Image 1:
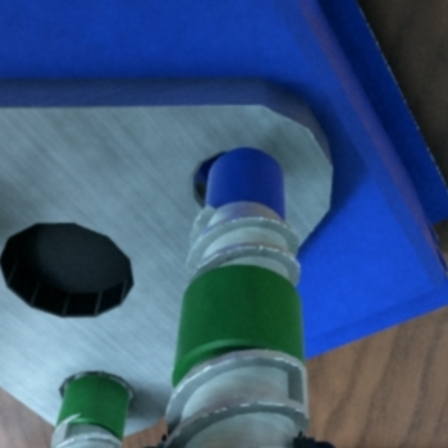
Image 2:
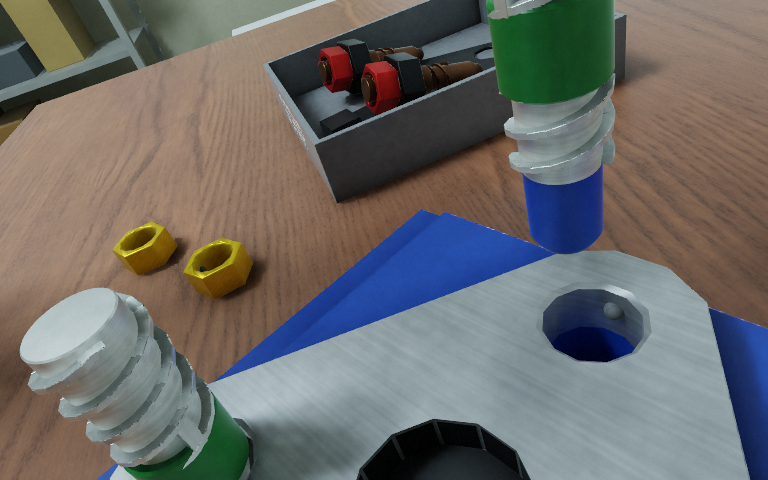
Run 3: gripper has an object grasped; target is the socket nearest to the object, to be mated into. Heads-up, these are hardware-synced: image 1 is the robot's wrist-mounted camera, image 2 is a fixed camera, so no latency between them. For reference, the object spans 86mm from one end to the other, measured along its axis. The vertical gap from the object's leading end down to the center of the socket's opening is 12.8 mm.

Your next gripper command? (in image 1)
Shift the object 2.4 mm to the left and 14.3 mm further from the camera. Then guide it straight in.
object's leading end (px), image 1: (246, 172)
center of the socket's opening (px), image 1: (236, 191)
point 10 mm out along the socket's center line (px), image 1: (235, 216)
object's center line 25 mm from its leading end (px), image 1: (243, 250)
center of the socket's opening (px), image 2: (591, 319)
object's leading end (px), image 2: (566, 235)
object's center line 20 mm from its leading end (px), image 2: (560, 163)
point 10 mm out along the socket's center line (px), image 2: (590, 287)
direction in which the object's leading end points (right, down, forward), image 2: [0.28, 0.74, 0.62]
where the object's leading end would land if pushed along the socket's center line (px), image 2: (568, 275)
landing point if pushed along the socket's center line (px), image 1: (246, 140)
